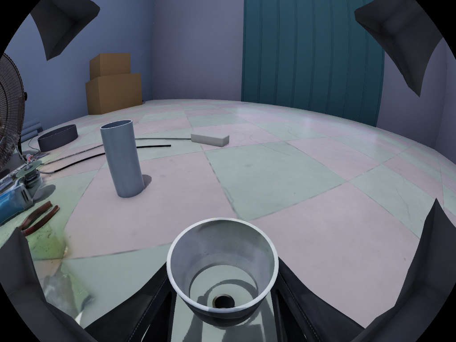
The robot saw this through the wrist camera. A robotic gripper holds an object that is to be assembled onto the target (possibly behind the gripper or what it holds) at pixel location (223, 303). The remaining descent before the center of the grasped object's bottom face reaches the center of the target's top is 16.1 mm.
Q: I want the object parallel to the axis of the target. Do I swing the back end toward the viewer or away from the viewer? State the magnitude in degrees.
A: 5 deg away

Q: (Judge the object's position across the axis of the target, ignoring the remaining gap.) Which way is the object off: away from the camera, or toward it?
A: away

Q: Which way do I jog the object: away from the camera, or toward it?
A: toward

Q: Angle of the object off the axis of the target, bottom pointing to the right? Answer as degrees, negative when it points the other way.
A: 1

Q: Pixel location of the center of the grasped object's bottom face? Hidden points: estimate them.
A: (223,293)

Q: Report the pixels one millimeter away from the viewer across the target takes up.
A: 1.1

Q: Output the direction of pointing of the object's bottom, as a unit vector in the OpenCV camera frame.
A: [-0.01, 0.84, 0.54]

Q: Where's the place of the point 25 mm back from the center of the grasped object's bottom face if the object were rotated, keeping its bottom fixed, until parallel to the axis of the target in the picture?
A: (223,279)

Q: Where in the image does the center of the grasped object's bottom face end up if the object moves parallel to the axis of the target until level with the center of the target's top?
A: (223,300)
